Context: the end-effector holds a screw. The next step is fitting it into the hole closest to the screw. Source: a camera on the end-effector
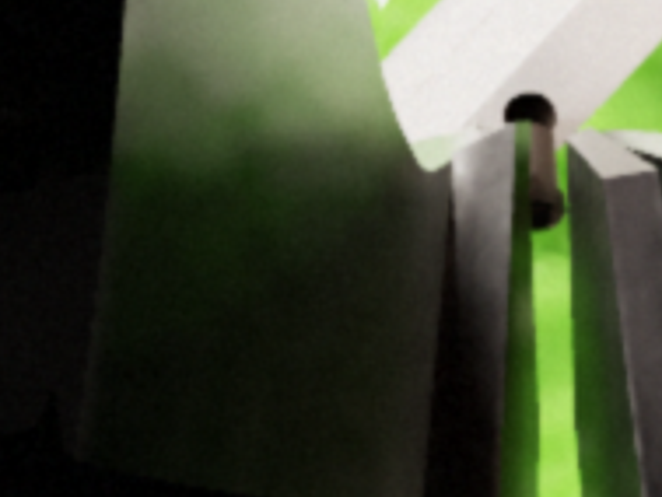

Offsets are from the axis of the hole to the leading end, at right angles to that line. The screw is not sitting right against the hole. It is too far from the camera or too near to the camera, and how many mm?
Too far from the camera, by 0.8 mm.

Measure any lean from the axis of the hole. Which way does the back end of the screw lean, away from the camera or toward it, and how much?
Away from the camera, 22 degrees.
